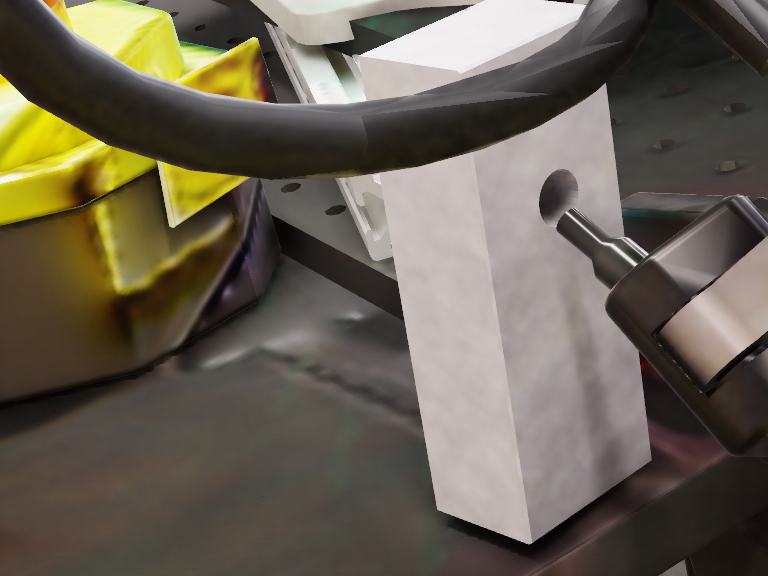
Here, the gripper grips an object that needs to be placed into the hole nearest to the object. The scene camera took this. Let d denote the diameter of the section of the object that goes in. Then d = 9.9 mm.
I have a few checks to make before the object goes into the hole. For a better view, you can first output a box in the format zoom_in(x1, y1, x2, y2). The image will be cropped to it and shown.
zoom_in(460, 130, 630, 300)
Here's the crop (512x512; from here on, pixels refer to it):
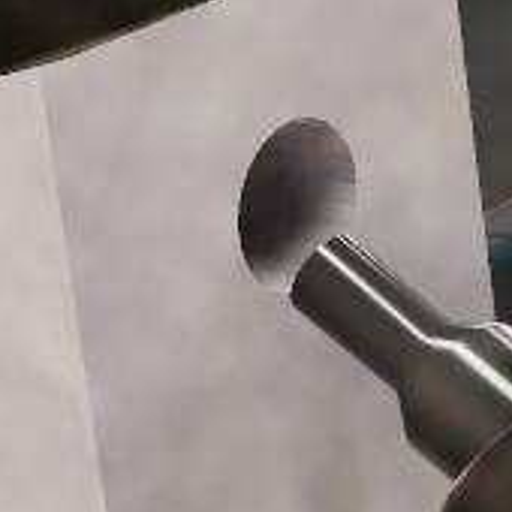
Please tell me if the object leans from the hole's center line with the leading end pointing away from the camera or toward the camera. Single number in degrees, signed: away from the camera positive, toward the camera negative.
-8
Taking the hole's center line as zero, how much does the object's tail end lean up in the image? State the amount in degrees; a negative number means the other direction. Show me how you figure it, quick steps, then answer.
Leading end at (324, 273)
10 mm back along its center line: (431, 361)
If it were straight, that would be at (443, 298)
The difference has a component of 64.4 px down in the image
At about 15.8 px/mm, that's 64.4 / 15.8 = 4.1 mm
Its tail end leans asin(4.1 / 10) = 24° that way, so its leading end points up in the image
Answer: -24
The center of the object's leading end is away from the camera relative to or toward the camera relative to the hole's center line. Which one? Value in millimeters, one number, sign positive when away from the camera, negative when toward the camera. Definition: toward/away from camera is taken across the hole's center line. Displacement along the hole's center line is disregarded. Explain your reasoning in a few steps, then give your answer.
Leading end at (324, 273), hole at (298, 205)
Gap along the axis ≈ 4.5 mm
Pushed straight in, it lands at (272, 261)
Its miss has a component of 13.5 px toward the camera
Scale that way ≈ 10.0 px/mm
Offset = 13.5 / 10.0 = 1.4 mm
Answer: -1.4
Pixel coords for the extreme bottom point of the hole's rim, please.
(279, 293)
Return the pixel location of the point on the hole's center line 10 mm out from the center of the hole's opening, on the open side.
(415, 229)
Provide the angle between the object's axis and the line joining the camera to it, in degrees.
61
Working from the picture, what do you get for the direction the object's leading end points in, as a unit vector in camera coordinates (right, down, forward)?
[-0.63, -0.58, 0.52]
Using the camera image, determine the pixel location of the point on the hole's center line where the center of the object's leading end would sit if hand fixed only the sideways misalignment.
(350, 216)
